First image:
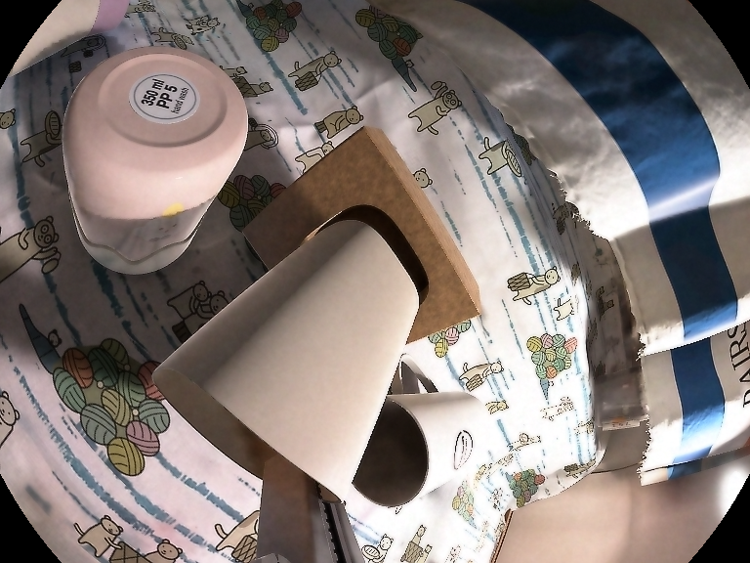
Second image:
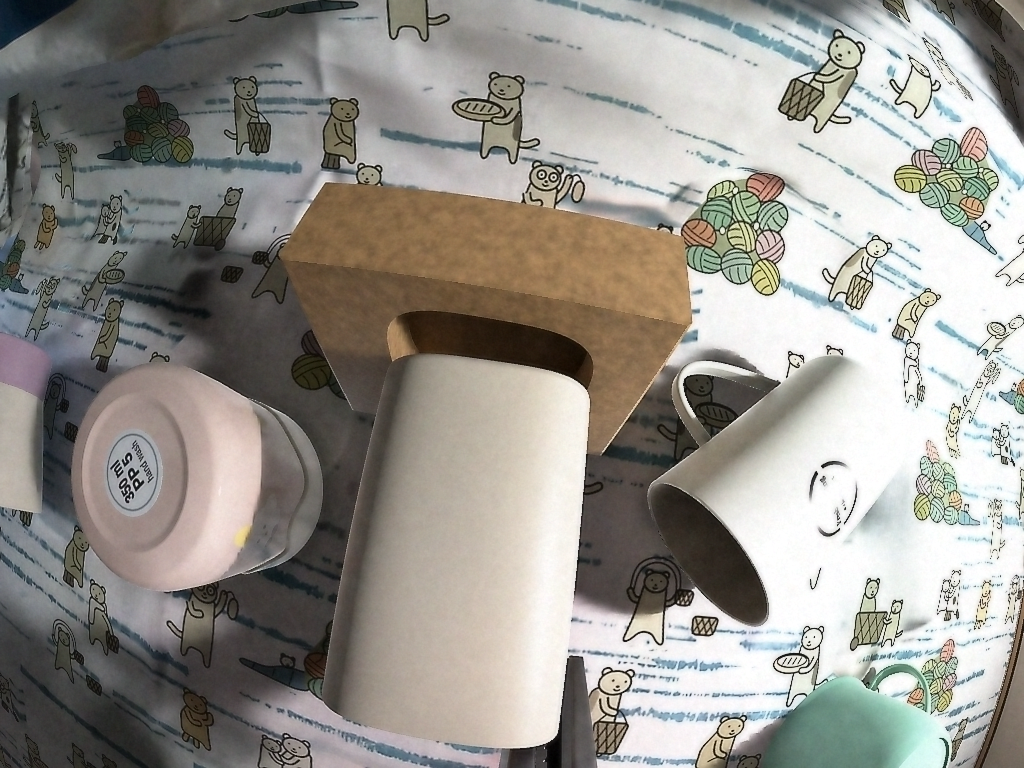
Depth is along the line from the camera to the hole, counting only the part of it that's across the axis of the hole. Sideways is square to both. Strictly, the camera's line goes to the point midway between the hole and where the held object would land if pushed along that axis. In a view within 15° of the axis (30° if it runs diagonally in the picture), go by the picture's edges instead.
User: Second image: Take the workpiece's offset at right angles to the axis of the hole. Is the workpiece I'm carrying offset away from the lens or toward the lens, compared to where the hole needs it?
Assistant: It's offset away from the lens.
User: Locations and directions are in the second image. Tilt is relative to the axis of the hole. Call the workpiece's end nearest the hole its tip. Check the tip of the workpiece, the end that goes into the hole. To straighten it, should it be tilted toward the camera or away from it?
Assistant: Away from it
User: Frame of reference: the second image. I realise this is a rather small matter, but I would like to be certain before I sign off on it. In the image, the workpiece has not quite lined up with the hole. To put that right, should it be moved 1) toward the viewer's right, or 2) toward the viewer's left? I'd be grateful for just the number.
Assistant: 2
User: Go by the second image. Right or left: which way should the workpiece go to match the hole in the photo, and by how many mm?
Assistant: Left, 1.7 mm
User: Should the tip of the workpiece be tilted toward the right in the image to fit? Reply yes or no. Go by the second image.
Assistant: yes
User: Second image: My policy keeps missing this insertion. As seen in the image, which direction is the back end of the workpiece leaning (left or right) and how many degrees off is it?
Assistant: Right, 3 degrees
